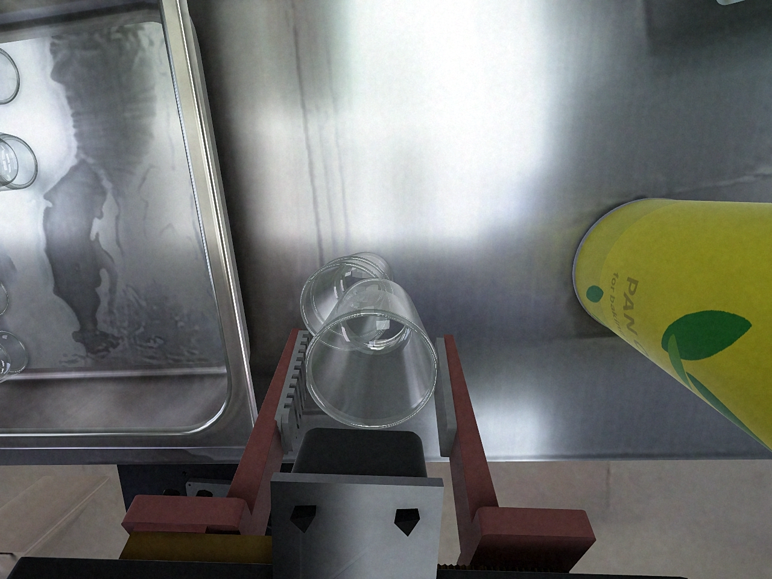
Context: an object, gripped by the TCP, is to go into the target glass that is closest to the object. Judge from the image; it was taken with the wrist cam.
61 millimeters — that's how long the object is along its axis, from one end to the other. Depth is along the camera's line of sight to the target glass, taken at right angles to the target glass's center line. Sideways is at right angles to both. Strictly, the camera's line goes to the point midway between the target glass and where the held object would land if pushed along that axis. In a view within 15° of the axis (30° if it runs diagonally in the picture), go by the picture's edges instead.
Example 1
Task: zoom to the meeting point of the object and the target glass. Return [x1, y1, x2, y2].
[180, 210, 440, 470]
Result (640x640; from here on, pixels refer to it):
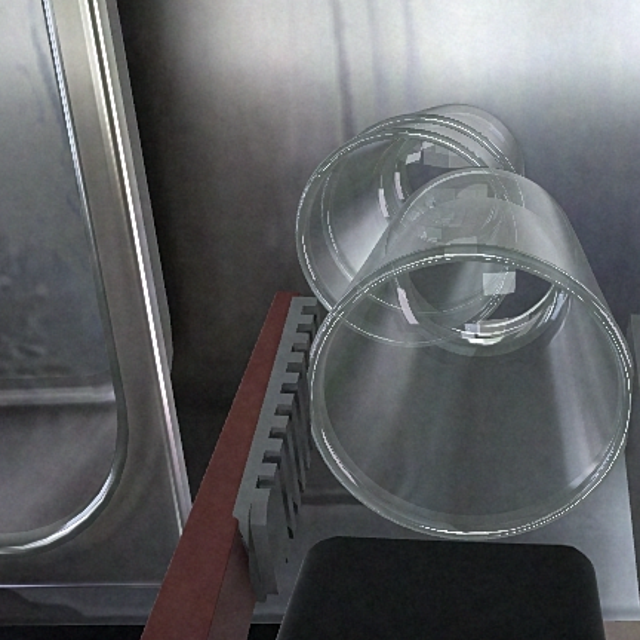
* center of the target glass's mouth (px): [405, 241]
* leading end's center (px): [482, 253]
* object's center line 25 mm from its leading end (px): [477, 305]
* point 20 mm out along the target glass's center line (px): [384, 269]
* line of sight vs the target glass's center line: 21°
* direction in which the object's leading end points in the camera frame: [0.01, -0.34, 0.94]
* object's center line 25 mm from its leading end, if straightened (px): [464, 292]
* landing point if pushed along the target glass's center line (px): [488, 238]

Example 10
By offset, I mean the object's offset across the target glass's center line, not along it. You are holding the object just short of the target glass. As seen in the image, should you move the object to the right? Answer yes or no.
No

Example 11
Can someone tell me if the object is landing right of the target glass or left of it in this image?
It's landing right of it.

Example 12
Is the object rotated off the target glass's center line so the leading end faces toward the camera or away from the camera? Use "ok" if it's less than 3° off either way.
ok

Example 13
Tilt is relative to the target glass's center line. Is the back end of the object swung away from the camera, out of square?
Yes

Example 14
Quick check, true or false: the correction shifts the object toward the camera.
False

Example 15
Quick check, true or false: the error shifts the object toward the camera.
True

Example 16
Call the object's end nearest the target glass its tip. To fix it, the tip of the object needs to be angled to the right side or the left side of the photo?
It needs to be angled to the right side.

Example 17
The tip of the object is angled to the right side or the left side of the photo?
It is angled to the left side.
